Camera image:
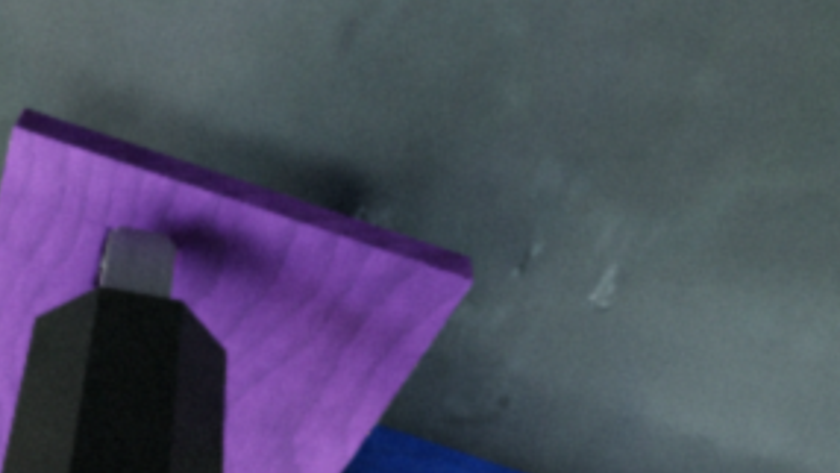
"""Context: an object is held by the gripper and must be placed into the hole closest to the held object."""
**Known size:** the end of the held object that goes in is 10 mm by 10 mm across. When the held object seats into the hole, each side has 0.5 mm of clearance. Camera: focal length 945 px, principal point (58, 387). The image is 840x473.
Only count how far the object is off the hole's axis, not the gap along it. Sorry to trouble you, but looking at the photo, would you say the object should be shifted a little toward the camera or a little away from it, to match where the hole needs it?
away
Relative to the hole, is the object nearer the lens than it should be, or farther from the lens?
Nearer
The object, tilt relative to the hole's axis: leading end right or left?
Left
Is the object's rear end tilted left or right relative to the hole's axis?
Right
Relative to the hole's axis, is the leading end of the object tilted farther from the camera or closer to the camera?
Closer
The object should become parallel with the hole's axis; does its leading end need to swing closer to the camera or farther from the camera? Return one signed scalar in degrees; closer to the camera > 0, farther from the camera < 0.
-6
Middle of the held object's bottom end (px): (139, 246)
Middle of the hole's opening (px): (134, 270)
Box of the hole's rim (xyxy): [90, 230, 179, 308]
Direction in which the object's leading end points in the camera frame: [0.14, -0.75, 0.65]
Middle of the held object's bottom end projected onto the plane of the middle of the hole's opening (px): (143, 233)
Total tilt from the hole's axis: 9 deg
